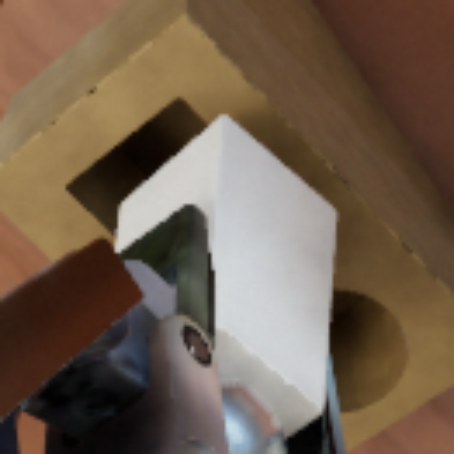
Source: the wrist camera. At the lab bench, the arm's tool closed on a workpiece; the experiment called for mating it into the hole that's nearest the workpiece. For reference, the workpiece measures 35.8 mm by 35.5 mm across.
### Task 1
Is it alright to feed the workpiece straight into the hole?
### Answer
No. Swing the workpiece's back end 3° right and 3° towards the camera, pivoting on its leading end. Turn it 5° clockwise, as seen from its back end. Shift the workpiece 12.4 mm left and 1.3 mm away from the camera. Then guide it straight in.
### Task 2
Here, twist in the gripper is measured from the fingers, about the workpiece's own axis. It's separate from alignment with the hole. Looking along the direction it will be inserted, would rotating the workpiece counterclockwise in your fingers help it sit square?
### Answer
No
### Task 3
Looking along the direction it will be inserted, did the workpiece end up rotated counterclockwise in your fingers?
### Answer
Yes
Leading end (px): (227, 206)
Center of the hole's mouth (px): (173, 195)
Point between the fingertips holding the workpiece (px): (220, 296)
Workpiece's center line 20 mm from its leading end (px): (222, 264)
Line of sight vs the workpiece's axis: 36°
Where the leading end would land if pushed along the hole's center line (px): (226, 192)
